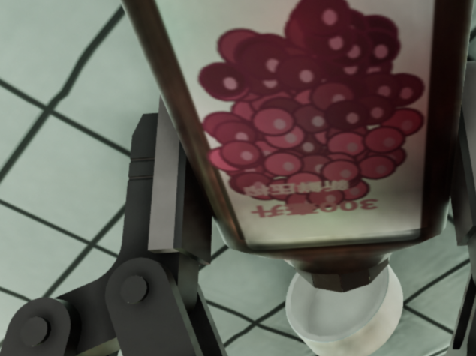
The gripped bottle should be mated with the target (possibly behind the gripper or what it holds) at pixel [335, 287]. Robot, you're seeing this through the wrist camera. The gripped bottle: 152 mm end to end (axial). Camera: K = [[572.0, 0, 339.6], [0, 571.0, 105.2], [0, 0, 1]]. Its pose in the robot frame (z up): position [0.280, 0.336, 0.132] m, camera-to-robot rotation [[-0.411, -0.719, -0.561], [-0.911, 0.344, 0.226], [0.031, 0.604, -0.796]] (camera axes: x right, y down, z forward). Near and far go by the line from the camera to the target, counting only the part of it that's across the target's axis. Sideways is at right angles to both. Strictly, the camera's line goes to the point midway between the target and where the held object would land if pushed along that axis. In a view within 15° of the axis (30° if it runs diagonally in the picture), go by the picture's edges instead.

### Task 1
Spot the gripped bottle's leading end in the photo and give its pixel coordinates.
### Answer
(340, 243)

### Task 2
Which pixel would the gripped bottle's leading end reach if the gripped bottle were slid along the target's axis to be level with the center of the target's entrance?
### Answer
(365, 278)

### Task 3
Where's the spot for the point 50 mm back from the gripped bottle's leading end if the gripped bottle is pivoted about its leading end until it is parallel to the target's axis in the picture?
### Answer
(260, 129)

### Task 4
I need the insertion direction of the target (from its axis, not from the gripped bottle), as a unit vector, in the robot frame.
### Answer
[-1.00, 0.00, 0.00]

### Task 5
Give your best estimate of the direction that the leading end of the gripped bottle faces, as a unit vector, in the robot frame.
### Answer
[-0.93, 0.33, -0.17]

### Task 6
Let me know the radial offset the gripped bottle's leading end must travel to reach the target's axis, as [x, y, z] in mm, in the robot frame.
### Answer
[0.0, 10.7, 0.1]

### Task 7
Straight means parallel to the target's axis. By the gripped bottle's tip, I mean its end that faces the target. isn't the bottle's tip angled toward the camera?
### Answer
no

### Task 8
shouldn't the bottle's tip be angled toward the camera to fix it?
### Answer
yes

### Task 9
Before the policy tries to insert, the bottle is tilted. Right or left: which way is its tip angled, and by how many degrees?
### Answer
Left, 13 degrees
